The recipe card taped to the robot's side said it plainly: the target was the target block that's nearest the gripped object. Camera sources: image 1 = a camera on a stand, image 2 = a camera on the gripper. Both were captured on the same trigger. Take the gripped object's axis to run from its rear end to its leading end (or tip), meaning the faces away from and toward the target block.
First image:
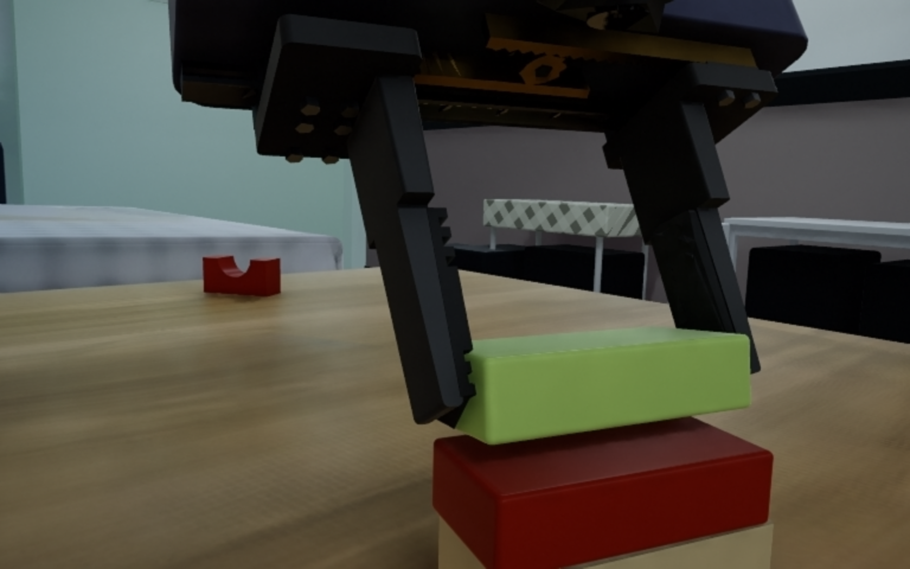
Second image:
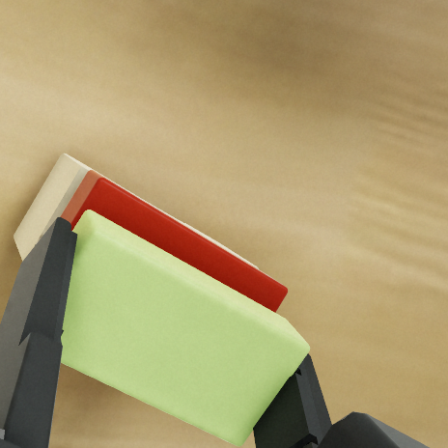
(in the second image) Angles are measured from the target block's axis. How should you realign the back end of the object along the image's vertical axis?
Tilt it up
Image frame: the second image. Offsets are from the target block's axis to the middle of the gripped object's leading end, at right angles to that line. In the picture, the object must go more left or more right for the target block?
More right
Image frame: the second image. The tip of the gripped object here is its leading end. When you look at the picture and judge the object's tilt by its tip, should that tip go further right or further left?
The tip should go further left.
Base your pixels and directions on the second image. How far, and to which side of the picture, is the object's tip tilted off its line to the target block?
3.8° to the right
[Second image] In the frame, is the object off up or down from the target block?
down
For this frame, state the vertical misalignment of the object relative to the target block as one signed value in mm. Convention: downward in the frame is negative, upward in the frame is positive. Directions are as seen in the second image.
-5 mm
